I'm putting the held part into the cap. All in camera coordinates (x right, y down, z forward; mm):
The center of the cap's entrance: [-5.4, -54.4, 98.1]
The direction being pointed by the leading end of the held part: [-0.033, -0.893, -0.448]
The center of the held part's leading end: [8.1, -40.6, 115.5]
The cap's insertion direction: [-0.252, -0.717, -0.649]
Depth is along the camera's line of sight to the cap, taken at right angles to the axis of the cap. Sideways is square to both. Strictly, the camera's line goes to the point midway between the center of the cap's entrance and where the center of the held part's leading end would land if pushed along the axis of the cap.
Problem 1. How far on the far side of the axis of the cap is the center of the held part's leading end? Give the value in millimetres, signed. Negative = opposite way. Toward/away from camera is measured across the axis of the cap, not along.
3.1
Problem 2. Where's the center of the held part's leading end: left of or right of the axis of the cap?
Right
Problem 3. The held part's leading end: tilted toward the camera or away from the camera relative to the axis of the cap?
Away
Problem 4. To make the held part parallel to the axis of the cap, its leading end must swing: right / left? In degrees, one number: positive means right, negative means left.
-13
